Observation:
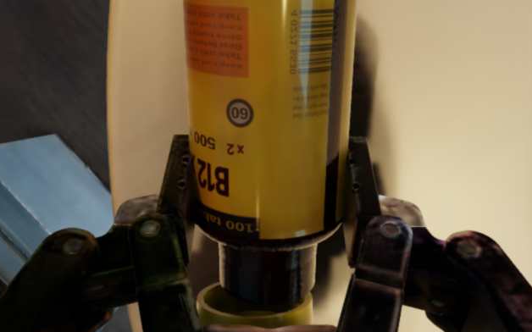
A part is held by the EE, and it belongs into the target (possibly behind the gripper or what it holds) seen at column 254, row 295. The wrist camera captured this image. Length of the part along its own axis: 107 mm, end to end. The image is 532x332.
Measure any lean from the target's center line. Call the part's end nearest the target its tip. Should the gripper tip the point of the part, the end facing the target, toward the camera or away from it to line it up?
Toward the camera
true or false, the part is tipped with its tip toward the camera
false
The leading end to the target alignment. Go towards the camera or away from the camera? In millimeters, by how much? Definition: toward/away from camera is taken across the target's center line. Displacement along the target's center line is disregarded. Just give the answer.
0.8 mm away
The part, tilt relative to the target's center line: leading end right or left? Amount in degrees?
1° left
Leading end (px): (267, 277)
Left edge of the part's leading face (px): (220, 277)
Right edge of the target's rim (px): (306, 295)
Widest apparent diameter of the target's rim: 102 px
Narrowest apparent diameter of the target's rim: 37 px
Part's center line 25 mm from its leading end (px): (267, 211)
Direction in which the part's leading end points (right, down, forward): [-0.01, 0.93, 0.36]
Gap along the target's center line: 6.8 mm
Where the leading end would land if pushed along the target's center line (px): (267, 296)
